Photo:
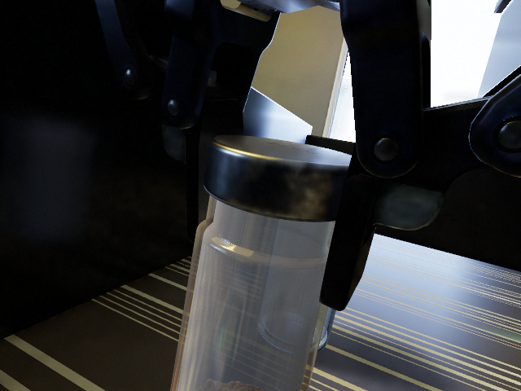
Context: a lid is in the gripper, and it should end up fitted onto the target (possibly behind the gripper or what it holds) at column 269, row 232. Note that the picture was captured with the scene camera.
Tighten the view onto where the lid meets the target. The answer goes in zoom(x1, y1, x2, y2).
zoom(130, 70, 400, 340)
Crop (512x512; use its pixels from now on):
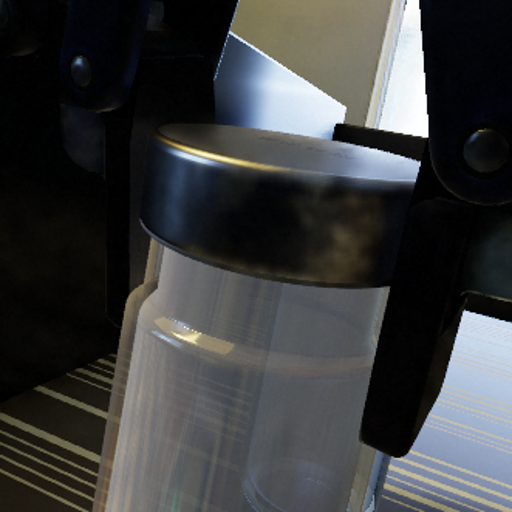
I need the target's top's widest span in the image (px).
268 px
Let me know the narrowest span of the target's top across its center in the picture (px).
72 px
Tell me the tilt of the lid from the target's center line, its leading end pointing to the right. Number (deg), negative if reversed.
+2
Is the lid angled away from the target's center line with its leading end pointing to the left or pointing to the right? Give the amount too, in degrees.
right, 2 degrees
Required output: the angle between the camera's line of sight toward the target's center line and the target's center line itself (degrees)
75 degrees
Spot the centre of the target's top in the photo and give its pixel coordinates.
(264, 307)
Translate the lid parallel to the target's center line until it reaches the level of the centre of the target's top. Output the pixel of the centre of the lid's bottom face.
(267, 308)
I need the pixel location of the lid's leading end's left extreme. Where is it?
(144, 210)
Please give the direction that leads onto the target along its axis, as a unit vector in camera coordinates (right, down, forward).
[-0.19, 0.97, 0.15]
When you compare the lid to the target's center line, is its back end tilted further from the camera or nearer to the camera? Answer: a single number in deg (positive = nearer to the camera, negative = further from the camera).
+8
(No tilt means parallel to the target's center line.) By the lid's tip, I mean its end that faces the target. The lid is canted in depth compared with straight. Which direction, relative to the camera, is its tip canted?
Away from the camera
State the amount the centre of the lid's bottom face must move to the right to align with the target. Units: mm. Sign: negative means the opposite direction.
-0.4
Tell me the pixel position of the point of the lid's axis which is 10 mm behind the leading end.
(293, 171)
